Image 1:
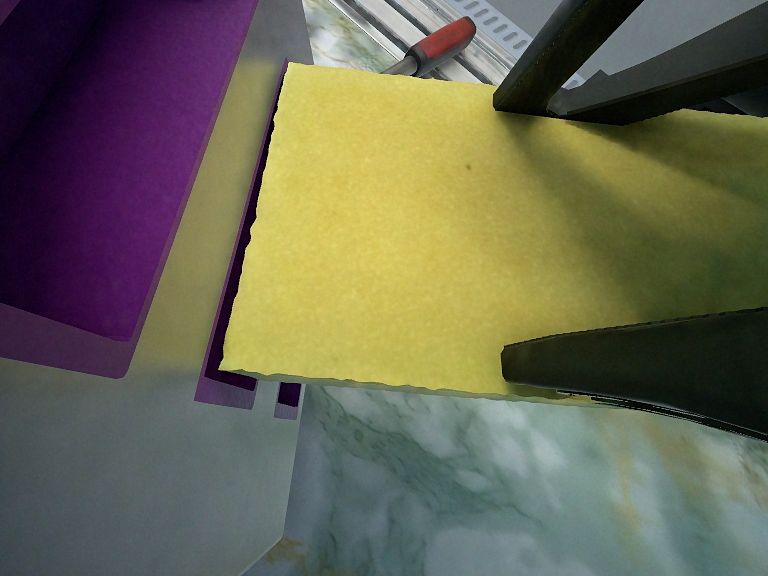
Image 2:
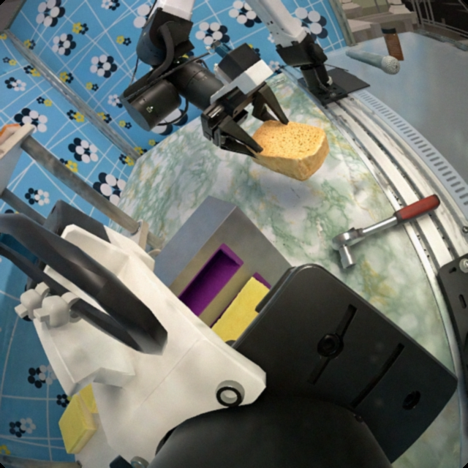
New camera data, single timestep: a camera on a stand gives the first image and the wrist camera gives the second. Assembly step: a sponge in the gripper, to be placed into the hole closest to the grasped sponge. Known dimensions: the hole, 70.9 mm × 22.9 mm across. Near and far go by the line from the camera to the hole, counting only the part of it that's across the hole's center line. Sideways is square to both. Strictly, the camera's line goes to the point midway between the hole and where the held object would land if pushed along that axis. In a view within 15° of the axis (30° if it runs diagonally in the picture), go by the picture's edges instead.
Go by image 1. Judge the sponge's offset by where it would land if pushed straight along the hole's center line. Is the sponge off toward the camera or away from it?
toward
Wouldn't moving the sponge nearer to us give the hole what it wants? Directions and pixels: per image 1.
No
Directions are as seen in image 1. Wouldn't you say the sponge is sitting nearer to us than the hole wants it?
Yes
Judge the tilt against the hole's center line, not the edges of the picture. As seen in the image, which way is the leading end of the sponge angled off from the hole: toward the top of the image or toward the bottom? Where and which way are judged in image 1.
top
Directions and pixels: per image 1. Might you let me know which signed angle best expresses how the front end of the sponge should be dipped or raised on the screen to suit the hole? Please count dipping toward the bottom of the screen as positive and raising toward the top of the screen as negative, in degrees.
+2°
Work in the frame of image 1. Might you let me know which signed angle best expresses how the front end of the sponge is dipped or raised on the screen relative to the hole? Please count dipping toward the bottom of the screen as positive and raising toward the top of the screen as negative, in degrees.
-2°
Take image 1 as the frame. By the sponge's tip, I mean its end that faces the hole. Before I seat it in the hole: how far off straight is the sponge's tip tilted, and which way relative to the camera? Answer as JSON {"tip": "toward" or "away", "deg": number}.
{"tip": "toward", "deg": 3}
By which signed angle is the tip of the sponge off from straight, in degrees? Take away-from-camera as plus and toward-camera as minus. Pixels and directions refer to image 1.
-3°
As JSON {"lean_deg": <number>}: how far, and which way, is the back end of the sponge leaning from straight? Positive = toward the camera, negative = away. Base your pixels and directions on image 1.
{"lean_deg": -3}
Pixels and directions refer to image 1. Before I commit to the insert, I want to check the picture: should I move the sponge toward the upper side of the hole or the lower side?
Move it toward the lower side in the picture.
